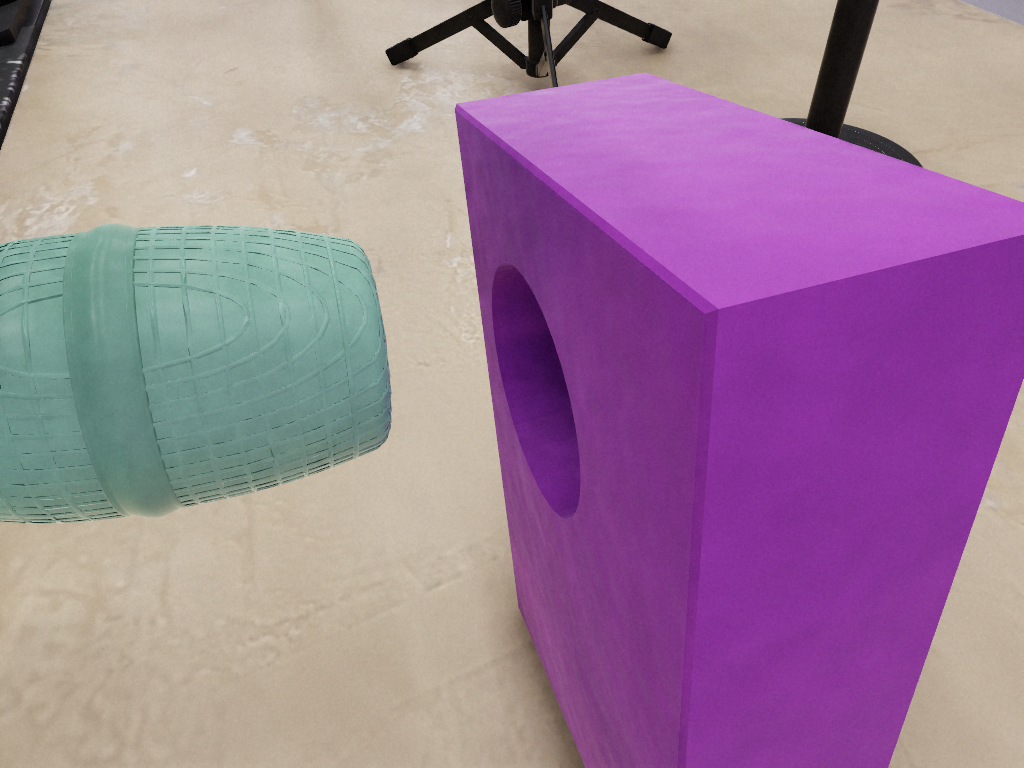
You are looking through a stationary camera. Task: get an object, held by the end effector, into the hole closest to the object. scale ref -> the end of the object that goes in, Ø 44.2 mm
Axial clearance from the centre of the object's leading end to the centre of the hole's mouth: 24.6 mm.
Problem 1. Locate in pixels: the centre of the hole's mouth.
(530, 391)
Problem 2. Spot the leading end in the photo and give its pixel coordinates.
(379, 343)
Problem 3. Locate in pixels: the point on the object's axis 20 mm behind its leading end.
(258, 357)
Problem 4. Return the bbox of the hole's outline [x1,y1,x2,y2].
[492, 262, 580, 517]
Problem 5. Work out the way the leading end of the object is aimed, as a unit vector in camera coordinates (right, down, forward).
[0.95, -0.14, 0.28]
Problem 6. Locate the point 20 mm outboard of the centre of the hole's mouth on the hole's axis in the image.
(424, 418)
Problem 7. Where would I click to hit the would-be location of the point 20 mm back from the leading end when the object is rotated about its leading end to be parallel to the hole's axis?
(261, 370)
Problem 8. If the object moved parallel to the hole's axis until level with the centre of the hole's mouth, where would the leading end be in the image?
(514, 311)
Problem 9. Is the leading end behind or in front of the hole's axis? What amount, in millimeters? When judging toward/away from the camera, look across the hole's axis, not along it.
2 mm in front
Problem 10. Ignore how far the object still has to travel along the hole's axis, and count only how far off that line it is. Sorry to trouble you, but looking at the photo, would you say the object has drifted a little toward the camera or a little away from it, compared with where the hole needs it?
toward
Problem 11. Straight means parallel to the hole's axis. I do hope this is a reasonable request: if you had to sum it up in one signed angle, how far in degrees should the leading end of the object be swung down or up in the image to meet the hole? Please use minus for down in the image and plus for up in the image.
+6°
